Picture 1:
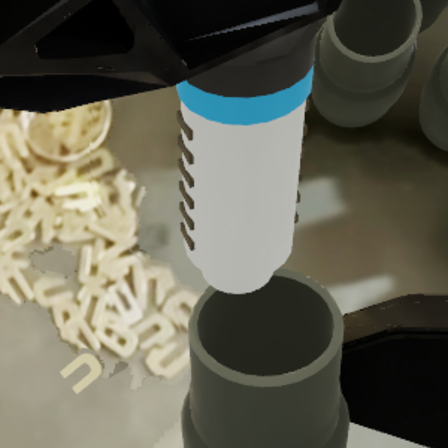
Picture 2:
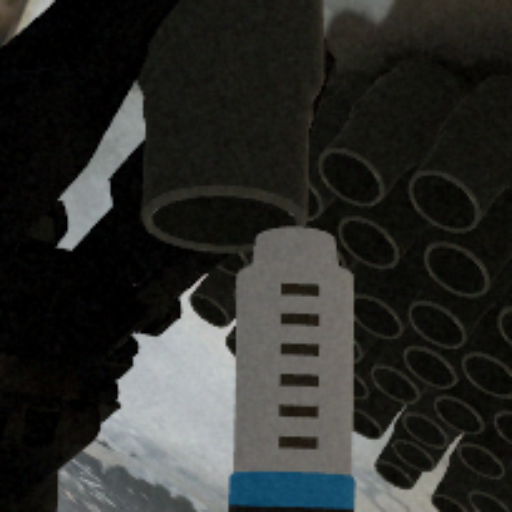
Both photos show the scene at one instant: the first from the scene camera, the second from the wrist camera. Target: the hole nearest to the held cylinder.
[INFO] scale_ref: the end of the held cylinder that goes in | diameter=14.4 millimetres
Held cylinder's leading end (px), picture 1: [237, 268]
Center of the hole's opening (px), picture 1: [264, 320]
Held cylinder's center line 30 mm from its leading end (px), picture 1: [243, 86]
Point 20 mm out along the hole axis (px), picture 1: [263, 214]
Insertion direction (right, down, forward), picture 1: [0.17, 0.61, 0.78]
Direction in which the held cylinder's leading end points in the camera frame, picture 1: [0.12, 0.63, 0.77]
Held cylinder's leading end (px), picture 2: [295, 239]
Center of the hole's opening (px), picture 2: [223, 225]
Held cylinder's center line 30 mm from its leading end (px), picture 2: [292, 474]
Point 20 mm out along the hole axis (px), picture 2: [219, 375]
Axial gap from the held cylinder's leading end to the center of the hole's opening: 1.8 mm
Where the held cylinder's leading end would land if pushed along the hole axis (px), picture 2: [295, 226]
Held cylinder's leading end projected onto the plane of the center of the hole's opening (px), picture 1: [237, 276]
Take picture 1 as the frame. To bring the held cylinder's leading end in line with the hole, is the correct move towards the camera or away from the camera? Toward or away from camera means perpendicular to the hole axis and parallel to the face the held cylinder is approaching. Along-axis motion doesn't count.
Towards
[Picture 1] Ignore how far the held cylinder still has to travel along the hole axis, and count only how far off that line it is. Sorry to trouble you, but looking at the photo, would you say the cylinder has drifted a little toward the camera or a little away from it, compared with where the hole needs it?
away
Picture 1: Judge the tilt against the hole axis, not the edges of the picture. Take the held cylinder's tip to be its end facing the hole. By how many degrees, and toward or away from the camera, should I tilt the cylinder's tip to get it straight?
1.9 degrees, away from the camera.
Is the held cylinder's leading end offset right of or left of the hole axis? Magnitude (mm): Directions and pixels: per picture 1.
Left, 3.5 mm
